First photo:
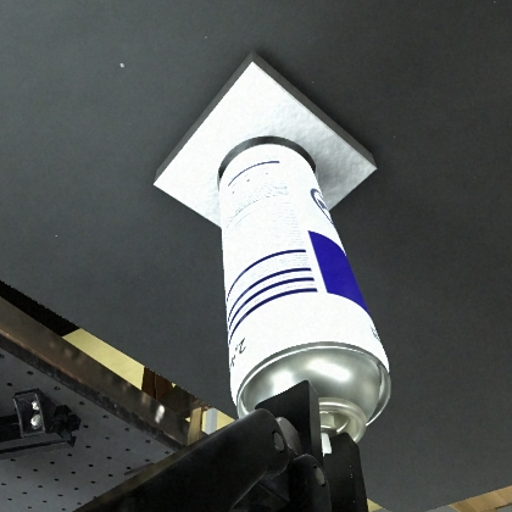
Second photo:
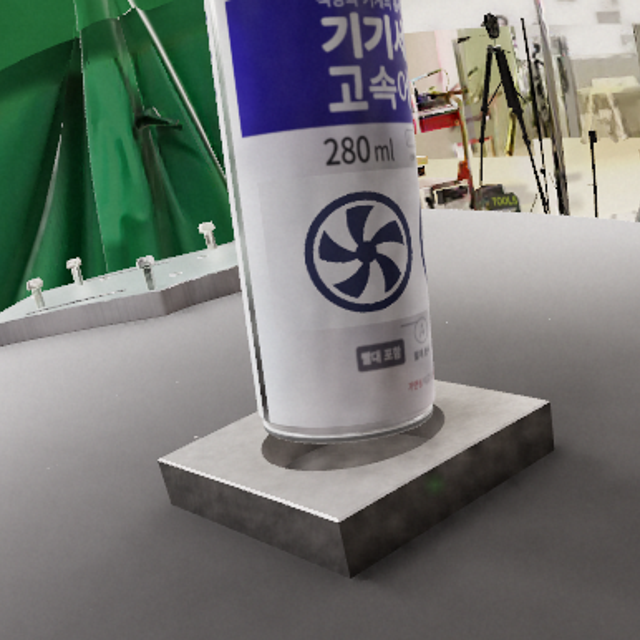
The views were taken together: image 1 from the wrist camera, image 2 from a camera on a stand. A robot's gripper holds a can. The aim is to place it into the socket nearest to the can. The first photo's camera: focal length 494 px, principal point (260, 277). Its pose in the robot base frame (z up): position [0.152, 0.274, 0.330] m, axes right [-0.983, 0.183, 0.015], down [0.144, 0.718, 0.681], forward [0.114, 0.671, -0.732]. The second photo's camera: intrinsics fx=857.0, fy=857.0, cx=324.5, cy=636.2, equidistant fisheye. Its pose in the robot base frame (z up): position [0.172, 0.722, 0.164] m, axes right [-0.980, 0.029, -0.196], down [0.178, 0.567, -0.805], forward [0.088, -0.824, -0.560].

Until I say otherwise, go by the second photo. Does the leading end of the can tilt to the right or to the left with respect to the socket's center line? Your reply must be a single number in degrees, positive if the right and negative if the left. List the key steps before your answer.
Leading end at (348, 417)
50 mm back along its center line: (333, 273)
If it were straight, that would be at (319, 277)
The difference has a component of 14.4 px to the right
At about 3.09 px/mm, that's 14.4 / 3.09 = 4.7 mm
Its back end leans asin(4.7 / 50) = 5° that way, so its leading end points to the left
Final answer: -5

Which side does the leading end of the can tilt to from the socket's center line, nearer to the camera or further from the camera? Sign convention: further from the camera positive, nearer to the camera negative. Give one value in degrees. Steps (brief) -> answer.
If it were straight, the can would be seen about 70° from end-on
It's seen about 74° from end-on
Its back end leans 74 - 70 = 4° further from the camera, so its leading end points nearer to the camera
Final answer: -4
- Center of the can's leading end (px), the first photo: (267, 187)
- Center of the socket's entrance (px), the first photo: (267, 182)
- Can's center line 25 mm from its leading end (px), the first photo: (271, 206)
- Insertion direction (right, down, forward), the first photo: [-0.01, -0.68, 0.73]
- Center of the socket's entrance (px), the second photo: (352, 430)
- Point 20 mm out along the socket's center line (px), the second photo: (341, 376)
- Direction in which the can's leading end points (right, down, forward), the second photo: [0.11, 0.85, 0.51]
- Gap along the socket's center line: 5.1 mm
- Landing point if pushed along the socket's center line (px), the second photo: (350, 430)
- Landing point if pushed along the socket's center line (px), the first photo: (266, 182)
